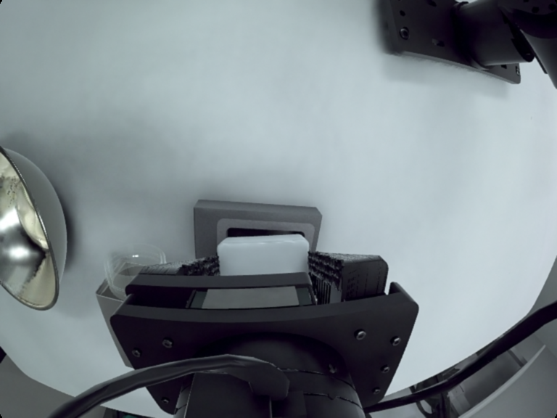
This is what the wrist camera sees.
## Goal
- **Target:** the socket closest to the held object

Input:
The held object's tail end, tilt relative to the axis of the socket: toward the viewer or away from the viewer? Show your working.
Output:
If it were straight, the held object would be seen about 36° from end-on
It's seen about 17° from end-on
Its tail end leans 36 - 17 = 19° toward the viewer, so its leading end points away from the viewer
Final answer: Toward
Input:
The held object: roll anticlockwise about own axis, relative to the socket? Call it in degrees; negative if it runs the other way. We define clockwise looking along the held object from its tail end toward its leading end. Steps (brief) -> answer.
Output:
Across its leading end, its midline runs from [225, 276] to [304, 272]
Matched to the socket, that would run from [225, 271] to [304, 277]
So it's rolled about 7° anticlockwise
Final answer: 7
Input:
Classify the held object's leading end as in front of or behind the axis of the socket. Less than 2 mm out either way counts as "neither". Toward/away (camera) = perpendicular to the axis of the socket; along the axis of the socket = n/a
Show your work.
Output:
Leading end at [265, 275], socket at [263, 263]
Gap along the axis ≈ 14.5 mm
Pushed straight in, it lands at [264, 264]
Its miss has a component of 1.0 px away from the viewer
Scale that way ≈ 1.04 px/mm
Offset = 1.0 / 1.04 = 1.0 mm
Final answer: neither
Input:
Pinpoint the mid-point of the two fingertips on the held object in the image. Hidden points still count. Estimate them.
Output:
[264, 262]
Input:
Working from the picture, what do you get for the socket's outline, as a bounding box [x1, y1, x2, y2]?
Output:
[225, 227, 305, 292]
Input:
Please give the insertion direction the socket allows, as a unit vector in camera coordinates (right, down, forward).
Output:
[-0.11, -0.34, 0.93]
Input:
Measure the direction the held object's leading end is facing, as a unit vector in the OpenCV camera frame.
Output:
[-0.05, -0.02, 1.00]
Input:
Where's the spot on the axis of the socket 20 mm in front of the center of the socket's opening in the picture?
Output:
[264, 278]
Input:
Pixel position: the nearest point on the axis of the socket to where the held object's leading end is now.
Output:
[264, 274]
